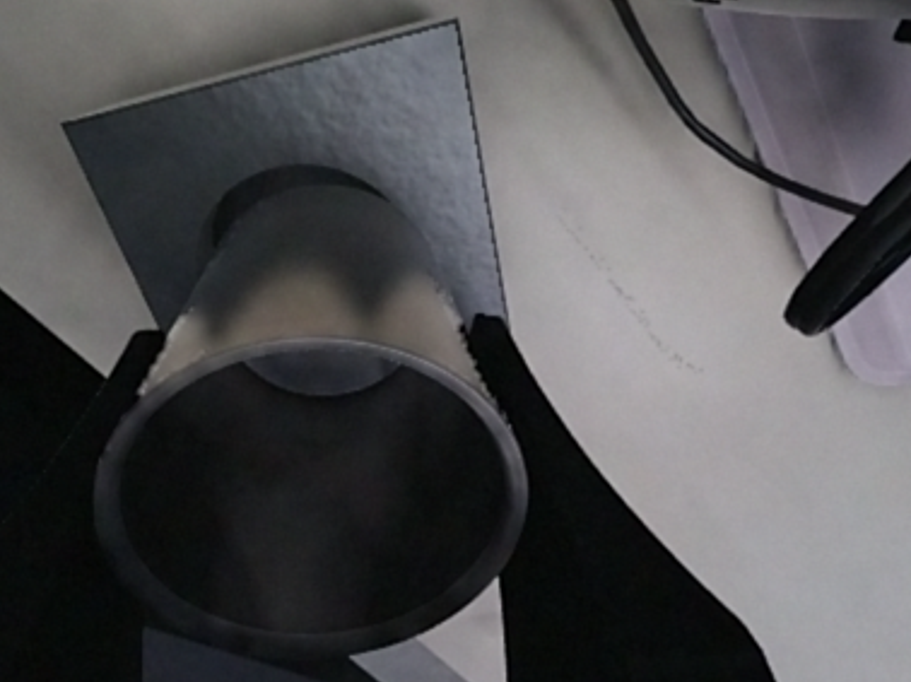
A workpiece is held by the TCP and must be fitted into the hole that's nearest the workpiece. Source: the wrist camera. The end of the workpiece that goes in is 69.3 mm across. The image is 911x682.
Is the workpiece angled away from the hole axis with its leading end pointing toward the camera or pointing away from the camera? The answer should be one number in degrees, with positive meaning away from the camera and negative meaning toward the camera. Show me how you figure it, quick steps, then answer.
Leading end at [325, 296]
50 mm back along its center line: [321, 404]
If it were straight, that would be at [316, 408]
The difference has a component of 4.4 px toward the camera
At about 3.76 px/mm, that's 4.4 / 3.76 = 1.2 mm
Its back end leans asin(1.2 / 50) = 1° that way, so its leading end points away from the camera
Answer: 1
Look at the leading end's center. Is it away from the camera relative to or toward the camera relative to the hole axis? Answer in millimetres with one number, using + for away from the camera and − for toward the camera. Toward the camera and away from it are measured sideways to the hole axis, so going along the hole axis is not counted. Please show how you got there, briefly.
Leading end at [325, 296], hole at [307, 271]
Gap along the axis ≈ 14.3 mm
Pushed straight in, it lands at [327, 275]
Its miss has a component of 1.8 px away from the camera
Scale that way ≈ 2.78 px/mm
Offset = 1.8 / 2.78 = 0.6 mm
Answer: 0.6
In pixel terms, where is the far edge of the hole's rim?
[296, 361]
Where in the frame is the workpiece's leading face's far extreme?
[313, 391]
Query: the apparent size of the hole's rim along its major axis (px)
220
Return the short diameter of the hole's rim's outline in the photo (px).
196
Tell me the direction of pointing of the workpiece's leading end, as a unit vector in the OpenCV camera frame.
[-0.06, -0.38, 0.92]
